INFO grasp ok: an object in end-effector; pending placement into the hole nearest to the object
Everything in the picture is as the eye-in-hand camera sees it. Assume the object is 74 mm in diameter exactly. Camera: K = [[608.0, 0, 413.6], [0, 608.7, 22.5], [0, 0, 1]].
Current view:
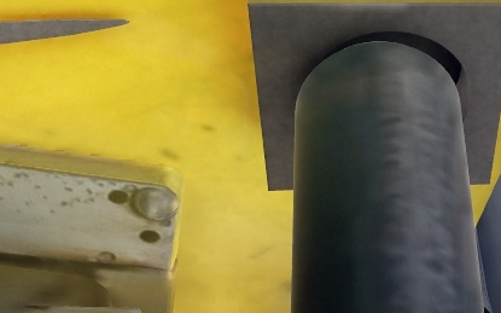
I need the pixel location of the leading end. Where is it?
(378, 108)

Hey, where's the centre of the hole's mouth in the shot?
(388, 102)

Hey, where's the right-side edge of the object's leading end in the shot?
(455, 103)

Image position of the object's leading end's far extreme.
(382, 170)

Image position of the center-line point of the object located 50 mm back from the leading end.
(382, 183)

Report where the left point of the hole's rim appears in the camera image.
(303, 108)

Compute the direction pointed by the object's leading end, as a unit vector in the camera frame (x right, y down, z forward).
[-0.08, -0.44, 0.90]

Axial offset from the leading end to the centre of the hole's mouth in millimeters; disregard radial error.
5 mm

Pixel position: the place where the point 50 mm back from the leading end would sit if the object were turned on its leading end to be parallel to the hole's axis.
(382, 192)

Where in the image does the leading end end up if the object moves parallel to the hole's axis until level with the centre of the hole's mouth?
(378, 102)

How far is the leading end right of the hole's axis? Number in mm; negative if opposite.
-5

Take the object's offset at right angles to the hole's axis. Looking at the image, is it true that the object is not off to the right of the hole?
Yes

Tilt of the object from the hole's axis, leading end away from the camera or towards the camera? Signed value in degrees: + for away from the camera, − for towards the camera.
5

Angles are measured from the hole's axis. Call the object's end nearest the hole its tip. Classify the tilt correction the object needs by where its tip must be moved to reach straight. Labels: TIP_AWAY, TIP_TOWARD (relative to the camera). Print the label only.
TIP_TOWARD
